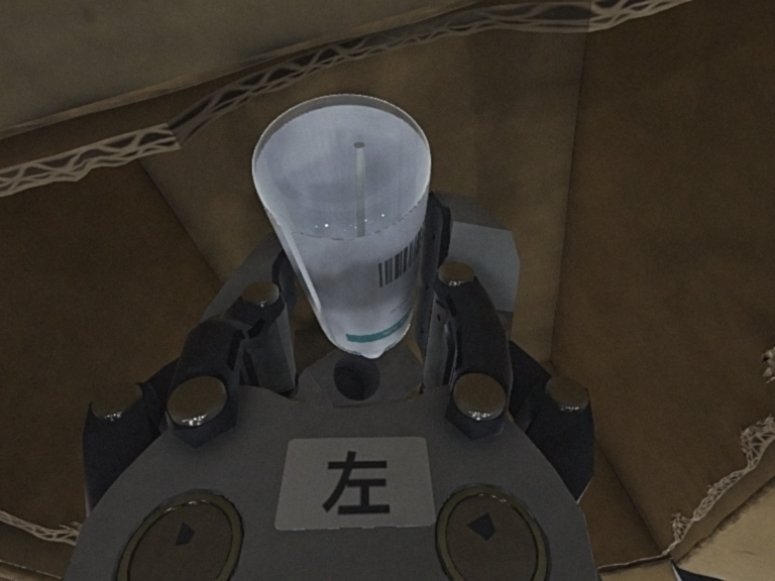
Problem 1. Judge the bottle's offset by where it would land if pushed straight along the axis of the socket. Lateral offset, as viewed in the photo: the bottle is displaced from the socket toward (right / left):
Right

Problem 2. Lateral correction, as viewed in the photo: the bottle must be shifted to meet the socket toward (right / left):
Left

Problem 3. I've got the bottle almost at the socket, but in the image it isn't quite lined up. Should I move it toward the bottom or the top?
bottom

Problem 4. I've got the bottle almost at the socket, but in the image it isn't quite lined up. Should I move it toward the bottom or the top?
bottom

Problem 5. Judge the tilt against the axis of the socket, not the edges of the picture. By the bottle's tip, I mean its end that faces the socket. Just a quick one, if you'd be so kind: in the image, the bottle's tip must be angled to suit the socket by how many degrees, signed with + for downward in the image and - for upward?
+4°

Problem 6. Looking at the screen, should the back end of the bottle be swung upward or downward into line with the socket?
upward

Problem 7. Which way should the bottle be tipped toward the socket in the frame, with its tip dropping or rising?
dropping

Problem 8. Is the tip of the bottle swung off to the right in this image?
Yes.

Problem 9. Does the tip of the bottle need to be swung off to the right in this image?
No.
